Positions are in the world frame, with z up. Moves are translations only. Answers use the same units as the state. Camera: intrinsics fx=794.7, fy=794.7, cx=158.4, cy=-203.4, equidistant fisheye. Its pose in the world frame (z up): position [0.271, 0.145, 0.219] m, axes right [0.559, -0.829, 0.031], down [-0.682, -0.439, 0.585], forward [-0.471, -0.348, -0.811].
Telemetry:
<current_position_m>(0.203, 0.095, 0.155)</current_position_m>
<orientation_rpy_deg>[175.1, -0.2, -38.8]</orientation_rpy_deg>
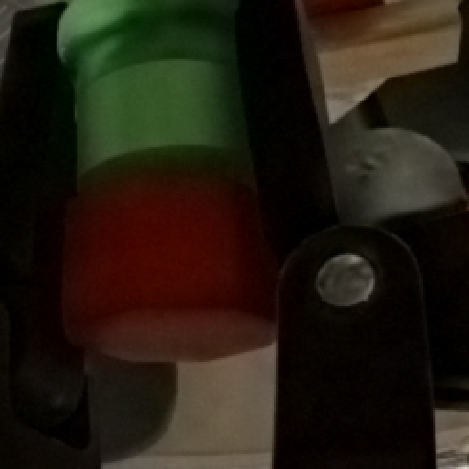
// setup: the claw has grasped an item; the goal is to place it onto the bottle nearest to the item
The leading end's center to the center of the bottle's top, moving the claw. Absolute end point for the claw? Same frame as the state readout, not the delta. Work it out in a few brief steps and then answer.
Now at (0.203, 0.095, 0.155)
Move by (0.002, 0.001, -0.003)
x: 0.203 + 0.002 = 0.205
y: 0.095 + 0.001 = 0.096
z: 0.155 - 0.003 = 0.152
Final answer: (0.205, 0.096, 0.152)
